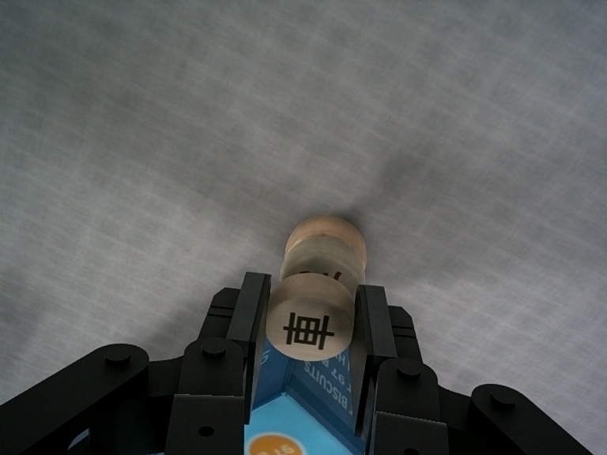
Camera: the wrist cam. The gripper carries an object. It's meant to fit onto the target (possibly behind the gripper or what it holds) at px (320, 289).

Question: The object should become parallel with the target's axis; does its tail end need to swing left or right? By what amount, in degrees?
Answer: left, 2.5°
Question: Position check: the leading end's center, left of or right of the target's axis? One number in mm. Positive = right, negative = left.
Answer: -2.1
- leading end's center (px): [311, 304]
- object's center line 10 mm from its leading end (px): [309, 329]
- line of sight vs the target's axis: 38.8°
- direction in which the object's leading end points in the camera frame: [0.07, -0.58, 0.81]
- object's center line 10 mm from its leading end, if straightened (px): [307, 328]
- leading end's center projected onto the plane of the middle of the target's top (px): [313, 288]
